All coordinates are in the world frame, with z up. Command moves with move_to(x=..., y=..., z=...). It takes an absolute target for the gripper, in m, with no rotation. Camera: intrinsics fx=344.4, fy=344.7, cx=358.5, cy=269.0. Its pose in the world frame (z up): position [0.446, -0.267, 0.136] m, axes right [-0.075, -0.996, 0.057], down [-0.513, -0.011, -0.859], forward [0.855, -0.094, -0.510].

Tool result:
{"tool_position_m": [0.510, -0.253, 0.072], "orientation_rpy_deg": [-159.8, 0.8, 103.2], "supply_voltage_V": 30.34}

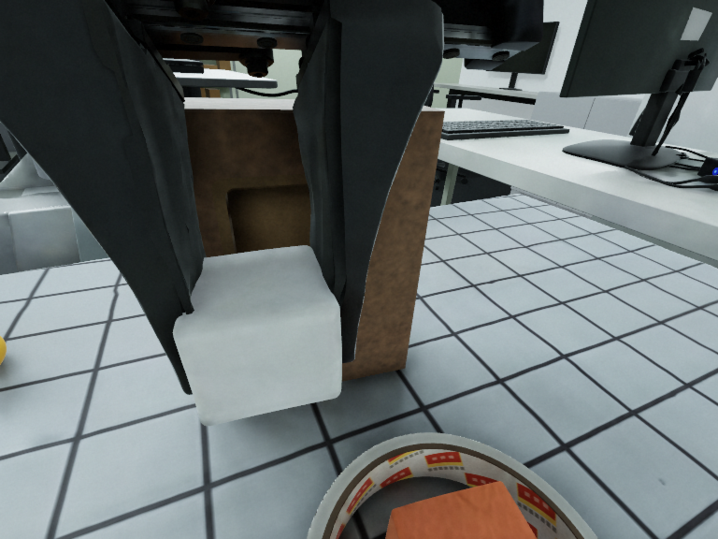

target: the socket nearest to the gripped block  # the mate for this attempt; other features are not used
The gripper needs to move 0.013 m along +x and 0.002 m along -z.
move_to(x=0.523, y=-0.253, z=0.070)
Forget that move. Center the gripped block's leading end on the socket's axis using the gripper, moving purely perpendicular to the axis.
move_to(x=0.512, y=-0.264, z=0.078)
